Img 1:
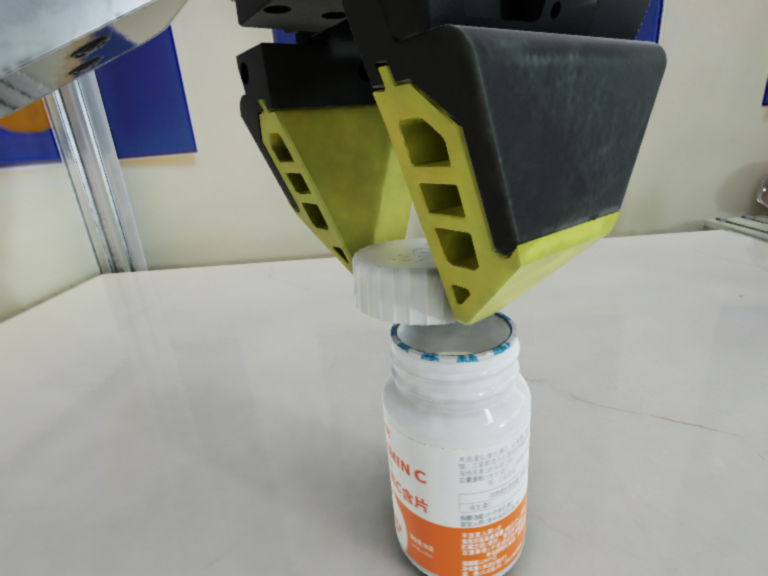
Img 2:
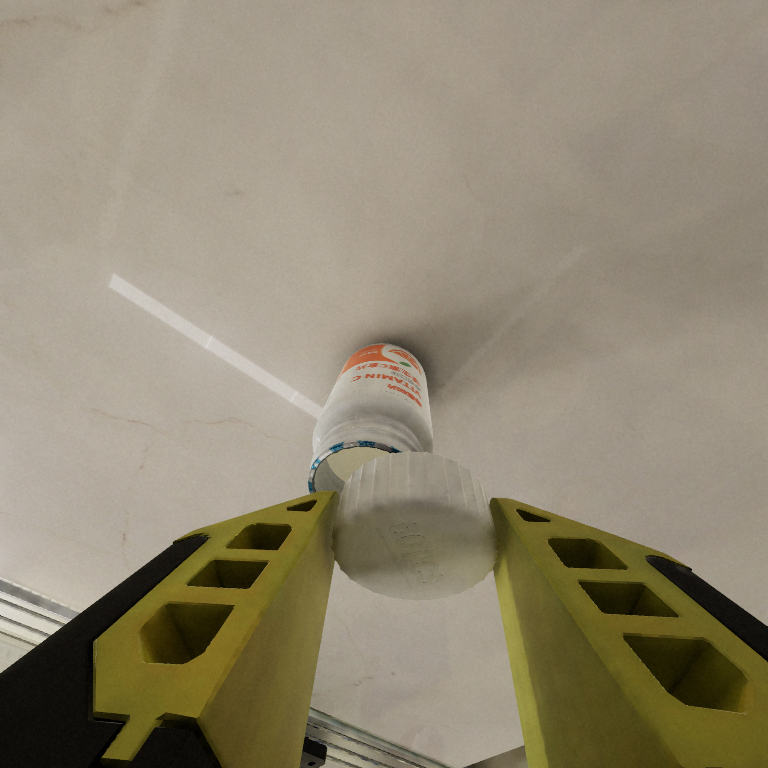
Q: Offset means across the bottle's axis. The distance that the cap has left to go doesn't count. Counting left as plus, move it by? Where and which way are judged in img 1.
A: -8.3 mm

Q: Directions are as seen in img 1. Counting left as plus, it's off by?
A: 8.3 mm

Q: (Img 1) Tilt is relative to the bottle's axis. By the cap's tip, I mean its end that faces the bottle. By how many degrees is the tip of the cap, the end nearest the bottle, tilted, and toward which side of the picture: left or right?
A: 2.1° to the left

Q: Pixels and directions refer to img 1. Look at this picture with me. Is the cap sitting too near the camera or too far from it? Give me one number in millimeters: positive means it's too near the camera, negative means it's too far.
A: -11.4 mm

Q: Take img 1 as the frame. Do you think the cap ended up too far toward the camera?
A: No

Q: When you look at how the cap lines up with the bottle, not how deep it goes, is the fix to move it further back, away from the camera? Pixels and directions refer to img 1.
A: No

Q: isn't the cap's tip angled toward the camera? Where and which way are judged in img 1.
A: yes

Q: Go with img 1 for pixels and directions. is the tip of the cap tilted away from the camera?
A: no
